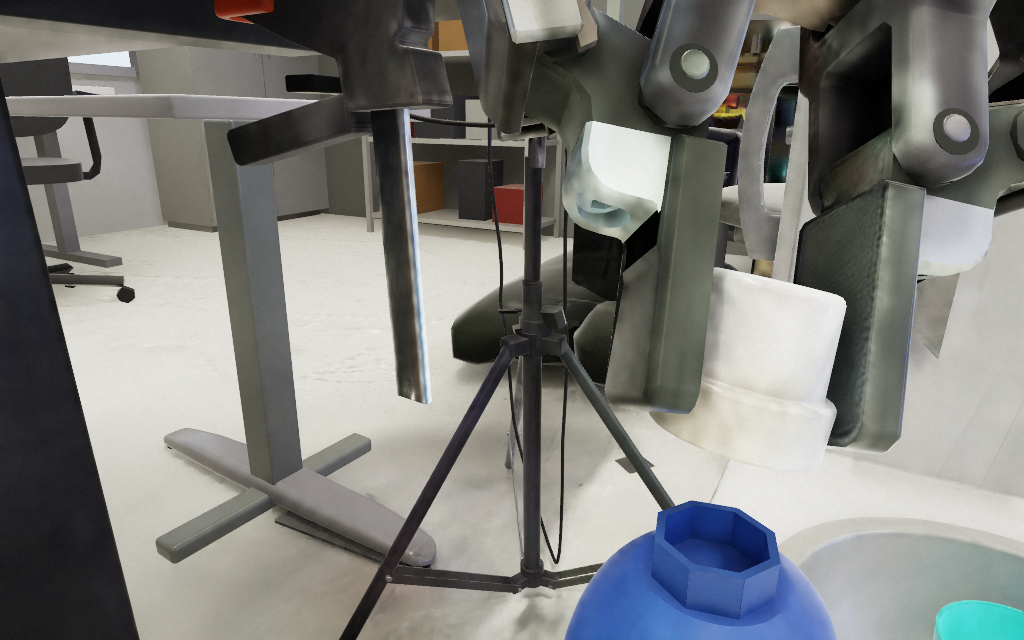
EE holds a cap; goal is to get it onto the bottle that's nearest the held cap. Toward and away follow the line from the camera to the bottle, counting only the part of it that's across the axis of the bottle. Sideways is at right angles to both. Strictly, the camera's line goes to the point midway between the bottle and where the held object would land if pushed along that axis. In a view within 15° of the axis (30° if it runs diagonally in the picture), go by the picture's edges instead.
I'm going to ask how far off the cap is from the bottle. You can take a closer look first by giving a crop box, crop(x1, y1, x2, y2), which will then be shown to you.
crop(560, 180, 1000, 620)
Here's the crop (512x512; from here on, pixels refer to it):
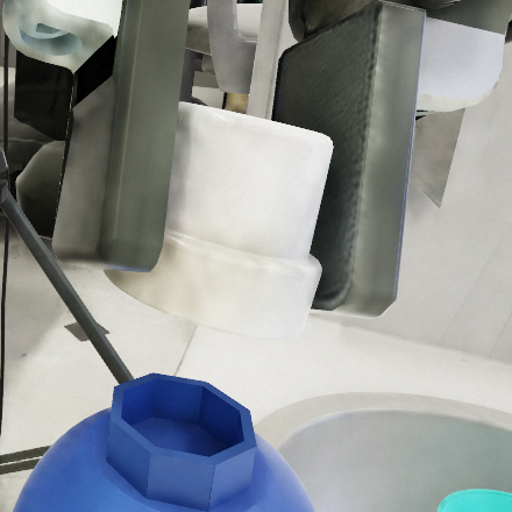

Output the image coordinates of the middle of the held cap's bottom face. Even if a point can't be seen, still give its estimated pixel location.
(197, 297)

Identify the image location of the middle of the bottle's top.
(181, 414)

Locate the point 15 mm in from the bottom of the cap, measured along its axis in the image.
(230, 185)

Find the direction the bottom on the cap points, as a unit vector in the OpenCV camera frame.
[-0.21, 0.96, 0.17]

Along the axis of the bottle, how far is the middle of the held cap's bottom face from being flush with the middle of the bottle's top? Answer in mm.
17.8 mm

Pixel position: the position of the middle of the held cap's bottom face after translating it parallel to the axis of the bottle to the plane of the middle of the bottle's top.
(181, 414)

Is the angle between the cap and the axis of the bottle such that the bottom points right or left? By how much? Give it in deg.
8° left

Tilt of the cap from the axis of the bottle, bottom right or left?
left

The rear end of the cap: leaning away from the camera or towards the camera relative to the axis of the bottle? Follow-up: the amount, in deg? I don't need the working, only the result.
12° away

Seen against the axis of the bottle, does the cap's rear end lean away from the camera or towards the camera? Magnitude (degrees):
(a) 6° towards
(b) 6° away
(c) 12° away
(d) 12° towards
c

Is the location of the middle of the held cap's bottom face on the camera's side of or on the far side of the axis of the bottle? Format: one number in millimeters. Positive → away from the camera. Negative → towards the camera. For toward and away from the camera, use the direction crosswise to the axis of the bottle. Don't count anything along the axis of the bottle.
-0.1

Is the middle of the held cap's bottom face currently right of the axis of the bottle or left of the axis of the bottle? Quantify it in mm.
0.1 mm right
